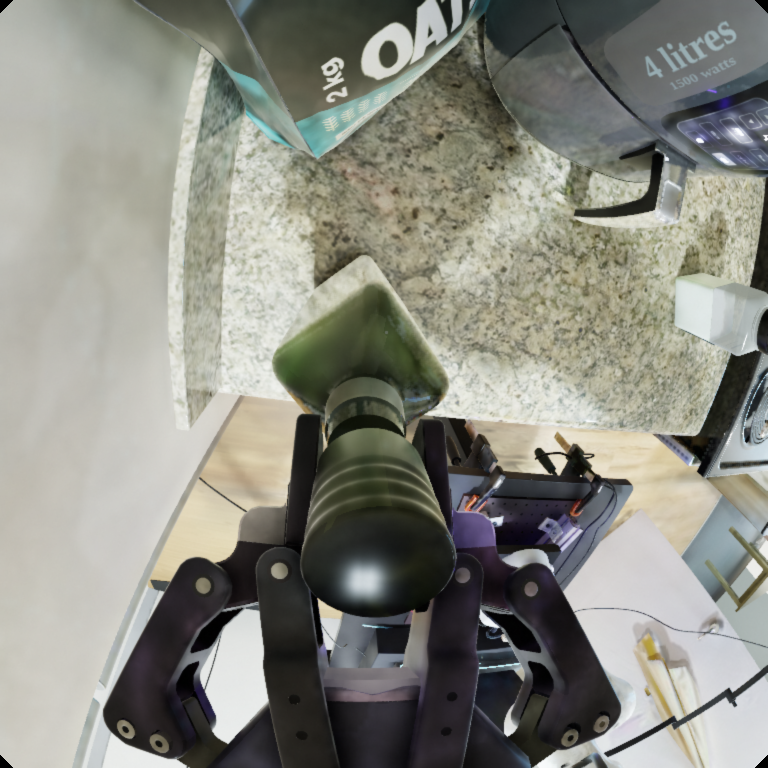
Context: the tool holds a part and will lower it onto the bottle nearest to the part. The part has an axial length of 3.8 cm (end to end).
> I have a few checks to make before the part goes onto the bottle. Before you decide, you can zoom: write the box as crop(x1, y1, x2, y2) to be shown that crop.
crop(160, 360, 540, 740)
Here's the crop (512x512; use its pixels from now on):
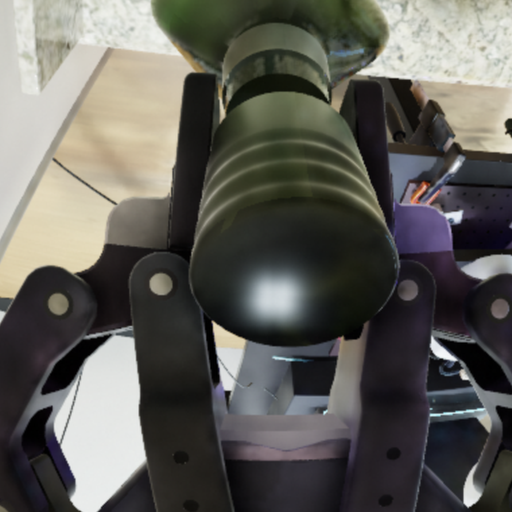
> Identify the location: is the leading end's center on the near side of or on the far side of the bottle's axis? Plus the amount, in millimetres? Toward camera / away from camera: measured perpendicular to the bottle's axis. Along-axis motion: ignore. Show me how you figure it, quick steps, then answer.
Leading end at [283, 159], bottle at [278, 120]
Gap along the axis ≈ 23.6 mm
Pushed straight on, it lands at [279, 100]
Its miss has a component of 19.8 px to the near side
Scale that way ≈ 3.34 px/mm
Offset = 19.8 / 3.34 = 5.9 mm
So: near side, 5.9 mm
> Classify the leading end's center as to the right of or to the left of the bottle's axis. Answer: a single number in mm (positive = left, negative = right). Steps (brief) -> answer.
Leading end at [283, 159], bottle at [278, 120]
Gap along the axis ≈ 23.6 mm
Pushed straight on, it lands at [279, 100]
Its miss has a component of 1.8 px right
Scale that way ≈ 3.98 px/mm
Offset = 1.8 / 3.98 = 0.5 mm
So: -0.5
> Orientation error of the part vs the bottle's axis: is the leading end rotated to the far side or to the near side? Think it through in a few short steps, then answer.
If it were straight, the part would be seen about 38° from end-on
It's seen about 30° from end-on
Its tail end leans 38 - 30 = 8° to the near side, so its leading end points to the far side
So: far side
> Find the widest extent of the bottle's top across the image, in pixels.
107 px
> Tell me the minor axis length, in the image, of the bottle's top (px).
88 px
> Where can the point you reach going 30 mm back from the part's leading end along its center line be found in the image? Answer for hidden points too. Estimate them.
[292, 252]
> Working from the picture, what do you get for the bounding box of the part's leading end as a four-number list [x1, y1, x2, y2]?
[209, 91, 355, 218]
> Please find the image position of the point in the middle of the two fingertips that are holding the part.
[282, 94]
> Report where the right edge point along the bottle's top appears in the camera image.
[332, 116]
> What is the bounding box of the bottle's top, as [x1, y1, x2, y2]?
[224, 73, 332, 161]
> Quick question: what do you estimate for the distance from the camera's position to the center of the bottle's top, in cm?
12.7 cm
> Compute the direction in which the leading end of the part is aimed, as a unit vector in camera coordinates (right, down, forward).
[-0.08, -0.26, 0.96]
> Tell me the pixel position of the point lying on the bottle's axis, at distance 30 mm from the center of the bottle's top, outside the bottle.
[284, 200]
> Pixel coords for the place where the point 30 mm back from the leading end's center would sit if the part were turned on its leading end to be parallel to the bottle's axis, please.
[292, 271]
